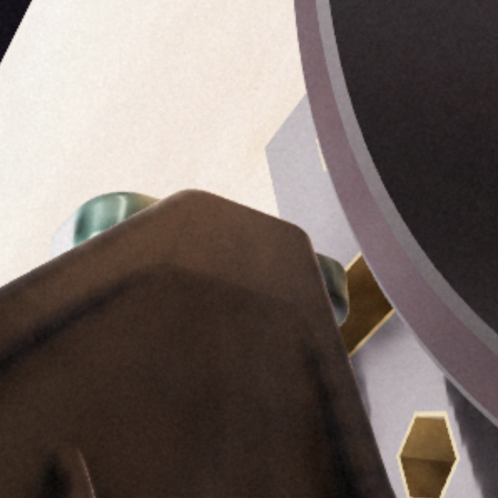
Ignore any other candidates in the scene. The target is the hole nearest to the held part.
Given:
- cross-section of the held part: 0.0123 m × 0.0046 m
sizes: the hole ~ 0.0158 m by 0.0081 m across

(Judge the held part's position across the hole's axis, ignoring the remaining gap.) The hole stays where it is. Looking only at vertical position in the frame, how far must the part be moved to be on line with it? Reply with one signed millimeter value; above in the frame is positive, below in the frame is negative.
+4.4 mm
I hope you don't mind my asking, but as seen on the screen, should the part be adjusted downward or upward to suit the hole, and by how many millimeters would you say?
Upward, 4.4 mm
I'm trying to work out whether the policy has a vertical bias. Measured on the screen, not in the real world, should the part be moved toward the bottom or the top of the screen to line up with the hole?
Top
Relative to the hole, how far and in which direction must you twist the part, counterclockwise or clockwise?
Twist it 9° counterclockwise.
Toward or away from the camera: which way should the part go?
Away from the camera
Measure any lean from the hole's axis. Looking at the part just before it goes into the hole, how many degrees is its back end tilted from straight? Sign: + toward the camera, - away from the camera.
+2°
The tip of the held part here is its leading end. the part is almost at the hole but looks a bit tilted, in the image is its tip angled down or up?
its tip is angled down.
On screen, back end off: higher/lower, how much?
Higher, 6°
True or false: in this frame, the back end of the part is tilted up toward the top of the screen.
True
